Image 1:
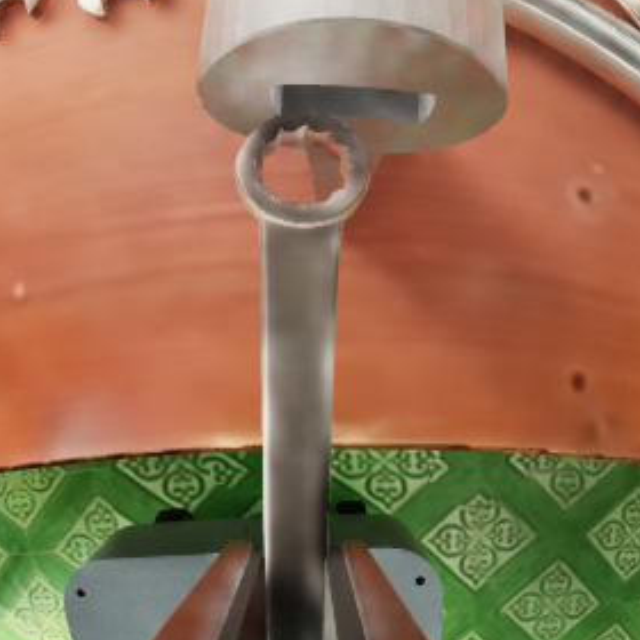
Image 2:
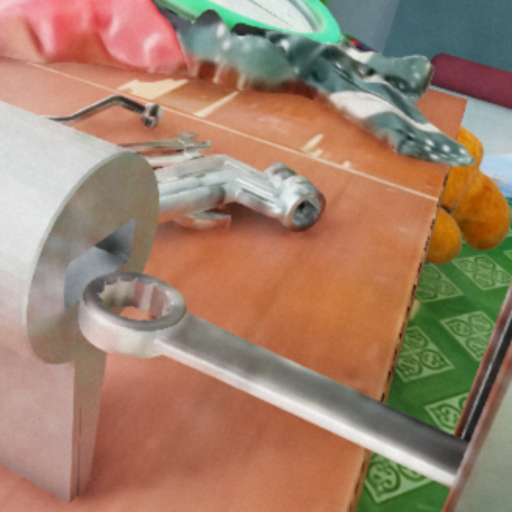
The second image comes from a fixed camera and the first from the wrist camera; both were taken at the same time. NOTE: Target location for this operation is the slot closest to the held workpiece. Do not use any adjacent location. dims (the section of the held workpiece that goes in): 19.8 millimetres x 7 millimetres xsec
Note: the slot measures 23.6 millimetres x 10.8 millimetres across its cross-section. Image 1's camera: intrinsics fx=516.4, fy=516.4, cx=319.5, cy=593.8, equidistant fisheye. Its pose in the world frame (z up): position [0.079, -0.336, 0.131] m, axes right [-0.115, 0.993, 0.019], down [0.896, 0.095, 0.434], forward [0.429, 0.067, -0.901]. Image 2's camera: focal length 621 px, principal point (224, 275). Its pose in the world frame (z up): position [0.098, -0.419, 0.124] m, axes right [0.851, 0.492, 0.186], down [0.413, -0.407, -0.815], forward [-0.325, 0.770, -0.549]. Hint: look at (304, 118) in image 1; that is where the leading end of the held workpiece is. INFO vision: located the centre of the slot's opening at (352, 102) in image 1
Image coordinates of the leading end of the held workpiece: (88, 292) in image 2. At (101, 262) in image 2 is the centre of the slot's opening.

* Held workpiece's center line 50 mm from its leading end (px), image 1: (296, 422)
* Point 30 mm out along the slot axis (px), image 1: (346, 279)
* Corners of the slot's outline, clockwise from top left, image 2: (65, 265), (136, 216), (131, 258), (63, 312)
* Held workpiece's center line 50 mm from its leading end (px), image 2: (333, 406)
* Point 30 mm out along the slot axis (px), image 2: (236, 321)
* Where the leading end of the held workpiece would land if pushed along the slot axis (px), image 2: (79, 288)
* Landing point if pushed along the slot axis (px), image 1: (304, 107)
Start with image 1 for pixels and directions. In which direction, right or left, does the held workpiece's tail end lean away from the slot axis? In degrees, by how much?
0 degrees
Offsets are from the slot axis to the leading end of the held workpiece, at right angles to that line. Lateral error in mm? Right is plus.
-7.0 mm
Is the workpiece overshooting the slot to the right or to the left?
left
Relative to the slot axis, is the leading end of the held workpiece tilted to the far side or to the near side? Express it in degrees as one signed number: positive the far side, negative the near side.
-1
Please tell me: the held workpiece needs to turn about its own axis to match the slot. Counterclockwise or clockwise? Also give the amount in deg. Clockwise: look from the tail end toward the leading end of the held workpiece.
Counterclockwise, 5 degrees
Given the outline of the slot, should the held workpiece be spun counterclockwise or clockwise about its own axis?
Counterclockwise
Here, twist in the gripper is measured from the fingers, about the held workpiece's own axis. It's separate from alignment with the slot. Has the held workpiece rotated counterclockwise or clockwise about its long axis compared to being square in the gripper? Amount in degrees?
Clockwise, 4 degrees
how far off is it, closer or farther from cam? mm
farther, 2.4 mm
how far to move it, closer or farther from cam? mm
closer, 2.4 mm
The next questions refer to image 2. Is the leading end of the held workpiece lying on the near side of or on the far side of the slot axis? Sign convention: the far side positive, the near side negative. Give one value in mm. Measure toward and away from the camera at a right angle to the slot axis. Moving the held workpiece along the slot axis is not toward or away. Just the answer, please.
-3.7
